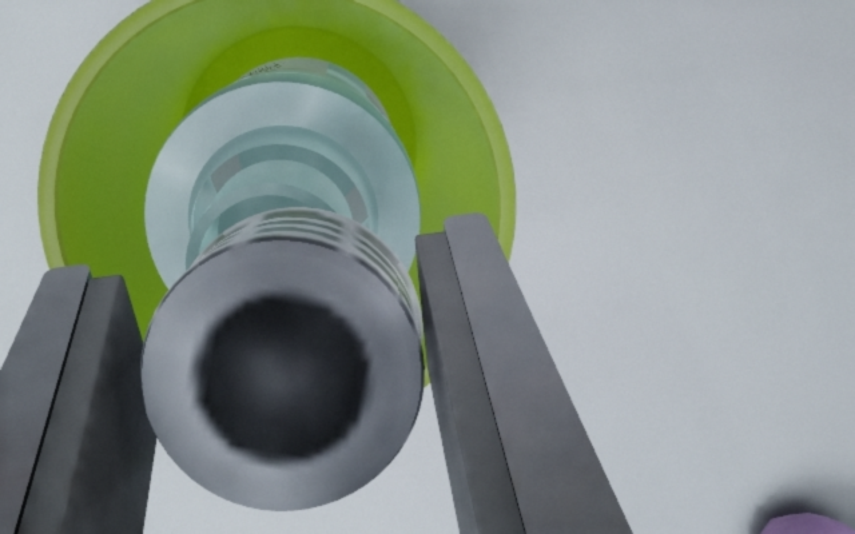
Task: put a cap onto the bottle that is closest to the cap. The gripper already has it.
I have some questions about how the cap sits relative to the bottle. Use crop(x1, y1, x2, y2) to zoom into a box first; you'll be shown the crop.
crop(110, 90, 550, 530)
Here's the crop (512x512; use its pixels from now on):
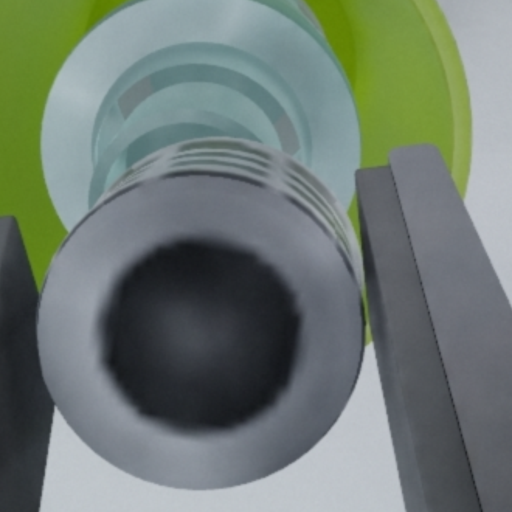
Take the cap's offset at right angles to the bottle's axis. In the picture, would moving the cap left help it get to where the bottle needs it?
Yes
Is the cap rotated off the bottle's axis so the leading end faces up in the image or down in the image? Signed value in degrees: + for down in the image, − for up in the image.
6
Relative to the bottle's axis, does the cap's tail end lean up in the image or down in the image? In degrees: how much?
6 degrees up
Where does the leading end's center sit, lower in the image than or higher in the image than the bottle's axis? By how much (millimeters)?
5.4 mm lower
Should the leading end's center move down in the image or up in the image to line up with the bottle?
Up
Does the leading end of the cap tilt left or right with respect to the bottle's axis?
Right
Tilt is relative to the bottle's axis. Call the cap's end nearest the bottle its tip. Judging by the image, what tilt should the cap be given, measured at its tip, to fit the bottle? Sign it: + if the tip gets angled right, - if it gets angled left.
-2°
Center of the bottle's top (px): [188, 206]
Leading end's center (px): [220, 278]
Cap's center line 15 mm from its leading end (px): [209, 313]
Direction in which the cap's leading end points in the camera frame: [-0.06, -0.13, 0.99]
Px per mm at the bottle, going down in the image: 9.6
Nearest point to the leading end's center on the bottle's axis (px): [184, 225]
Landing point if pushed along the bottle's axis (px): [222, 257]
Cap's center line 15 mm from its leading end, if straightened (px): [216, 331]
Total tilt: 6 degrees
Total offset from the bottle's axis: 6.3 mm
